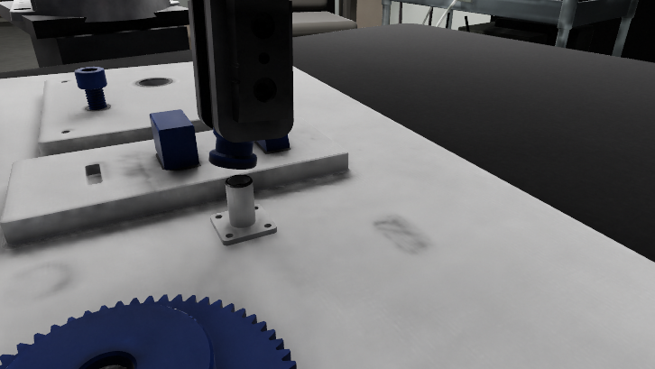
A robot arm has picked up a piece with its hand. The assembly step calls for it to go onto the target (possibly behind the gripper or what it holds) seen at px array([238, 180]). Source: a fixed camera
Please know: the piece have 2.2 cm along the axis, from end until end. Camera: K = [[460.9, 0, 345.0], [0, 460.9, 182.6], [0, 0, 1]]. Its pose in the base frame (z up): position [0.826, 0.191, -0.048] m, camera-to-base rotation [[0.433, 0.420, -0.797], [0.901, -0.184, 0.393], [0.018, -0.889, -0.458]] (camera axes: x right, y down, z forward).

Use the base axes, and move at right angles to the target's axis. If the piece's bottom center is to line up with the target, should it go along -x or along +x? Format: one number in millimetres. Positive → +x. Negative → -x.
2.9

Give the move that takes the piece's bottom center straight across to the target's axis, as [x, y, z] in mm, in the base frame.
[2.9, 0.7, 0.0]

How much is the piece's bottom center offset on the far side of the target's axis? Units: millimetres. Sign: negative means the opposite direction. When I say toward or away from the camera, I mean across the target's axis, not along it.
2.7

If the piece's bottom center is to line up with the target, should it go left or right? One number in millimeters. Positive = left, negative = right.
-1.3

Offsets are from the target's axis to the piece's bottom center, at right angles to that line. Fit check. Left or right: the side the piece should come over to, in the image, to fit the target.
Right

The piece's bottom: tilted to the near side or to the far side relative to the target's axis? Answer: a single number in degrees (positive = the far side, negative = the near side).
-11

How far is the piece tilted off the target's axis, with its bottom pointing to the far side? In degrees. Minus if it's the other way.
-11

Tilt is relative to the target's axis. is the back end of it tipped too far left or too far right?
right

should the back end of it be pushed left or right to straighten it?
left
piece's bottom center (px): [232, 163]
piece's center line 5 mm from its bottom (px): [234, 148]
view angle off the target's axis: 64 deg
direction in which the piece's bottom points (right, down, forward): [-0.15, 0.96, 0.24]
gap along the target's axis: 4.5 mm
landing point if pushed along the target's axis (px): [234, 176]
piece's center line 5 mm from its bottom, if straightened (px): [231, 148]
